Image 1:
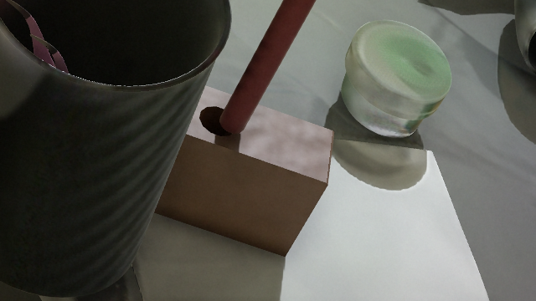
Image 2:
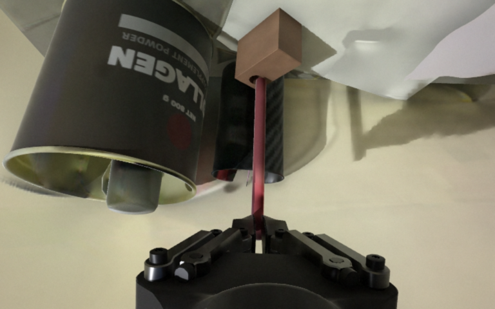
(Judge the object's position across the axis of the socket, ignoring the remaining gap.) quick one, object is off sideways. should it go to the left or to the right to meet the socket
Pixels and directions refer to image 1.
to the left
